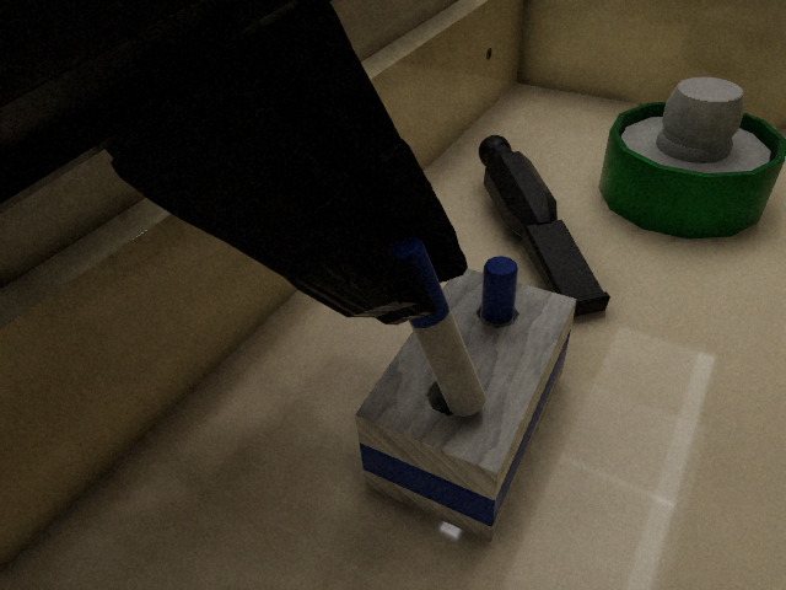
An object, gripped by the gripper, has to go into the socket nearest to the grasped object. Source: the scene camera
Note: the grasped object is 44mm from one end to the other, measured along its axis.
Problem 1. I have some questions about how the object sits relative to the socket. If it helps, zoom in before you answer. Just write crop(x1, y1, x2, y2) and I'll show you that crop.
crop(380, 270, 590, 480)
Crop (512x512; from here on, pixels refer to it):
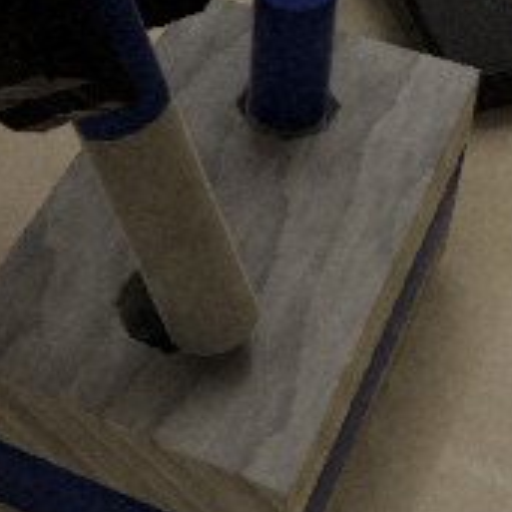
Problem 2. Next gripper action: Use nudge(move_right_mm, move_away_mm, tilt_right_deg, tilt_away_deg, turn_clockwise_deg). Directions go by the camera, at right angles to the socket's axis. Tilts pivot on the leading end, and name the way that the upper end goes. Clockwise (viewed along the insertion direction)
nudge(-4.3, 4.2, 19, -6, 0)
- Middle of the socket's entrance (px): (171, 305)
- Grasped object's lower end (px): (215, 322)
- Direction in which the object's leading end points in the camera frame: [0.36, 0.78, 0.51]
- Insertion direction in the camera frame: [0.05, 0.75, 0.66]
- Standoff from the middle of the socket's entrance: 2.9 mm
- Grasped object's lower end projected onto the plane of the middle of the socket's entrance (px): (214, 341)
